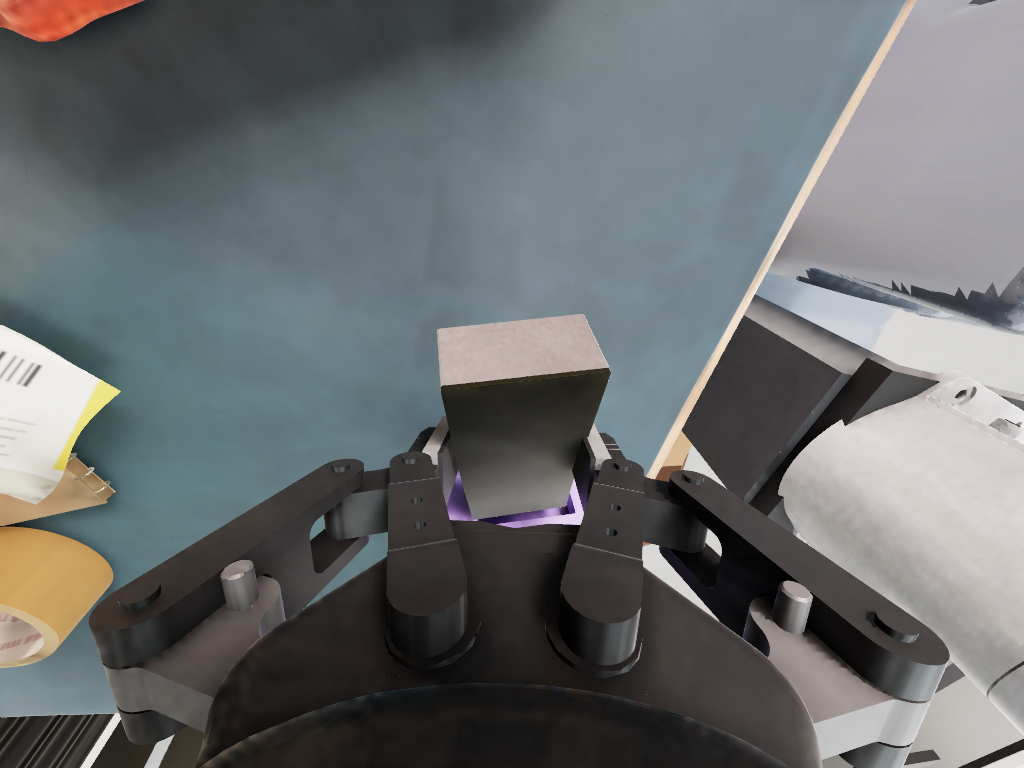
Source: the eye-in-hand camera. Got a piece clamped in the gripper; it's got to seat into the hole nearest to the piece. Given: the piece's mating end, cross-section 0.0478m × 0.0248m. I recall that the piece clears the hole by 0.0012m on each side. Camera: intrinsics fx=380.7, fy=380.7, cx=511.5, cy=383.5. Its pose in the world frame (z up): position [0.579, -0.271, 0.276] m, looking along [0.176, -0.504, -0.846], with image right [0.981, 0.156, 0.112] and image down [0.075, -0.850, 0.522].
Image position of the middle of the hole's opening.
(522, 493)

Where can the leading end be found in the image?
(516, 489)

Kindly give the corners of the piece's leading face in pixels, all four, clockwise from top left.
(469, 473), (555, 462), (566, 506), (472, 520)

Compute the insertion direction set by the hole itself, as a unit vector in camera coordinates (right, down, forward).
[0.02, 0.60, 0.80]

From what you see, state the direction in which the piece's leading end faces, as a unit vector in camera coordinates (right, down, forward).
[0.00, 0.60, 0.80]

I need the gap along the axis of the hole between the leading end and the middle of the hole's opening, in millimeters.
1.4 mm

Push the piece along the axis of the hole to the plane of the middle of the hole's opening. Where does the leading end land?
(516, 490)

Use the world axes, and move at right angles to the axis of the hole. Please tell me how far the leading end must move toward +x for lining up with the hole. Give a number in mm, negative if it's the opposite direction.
3.3

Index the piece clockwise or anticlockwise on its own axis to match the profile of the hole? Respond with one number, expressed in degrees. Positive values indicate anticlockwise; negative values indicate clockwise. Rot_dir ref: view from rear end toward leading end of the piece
-1

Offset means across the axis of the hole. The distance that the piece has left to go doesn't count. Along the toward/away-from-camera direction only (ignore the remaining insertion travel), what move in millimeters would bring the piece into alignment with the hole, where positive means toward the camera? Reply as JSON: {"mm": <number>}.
{"mm": 1.7}

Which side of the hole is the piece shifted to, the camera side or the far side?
The far side, 1.7 mm.

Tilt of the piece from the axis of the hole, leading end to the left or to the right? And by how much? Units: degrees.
Left, 1 degree

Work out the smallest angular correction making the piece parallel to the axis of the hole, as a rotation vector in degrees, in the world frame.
[0, 0, 1]

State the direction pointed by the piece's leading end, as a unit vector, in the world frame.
[0.18, -0.91, -0.37]

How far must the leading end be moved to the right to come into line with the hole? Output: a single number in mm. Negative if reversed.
3.5

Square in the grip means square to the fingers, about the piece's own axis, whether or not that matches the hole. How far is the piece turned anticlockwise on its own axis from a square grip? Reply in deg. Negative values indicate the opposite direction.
10

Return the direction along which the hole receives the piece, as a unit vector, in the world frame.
[0.20, -0.91, -0.36]

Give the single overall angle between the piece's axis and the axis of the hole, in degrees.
1 degree

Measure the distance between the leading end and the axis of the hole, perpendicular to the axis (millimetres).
3.9 mm
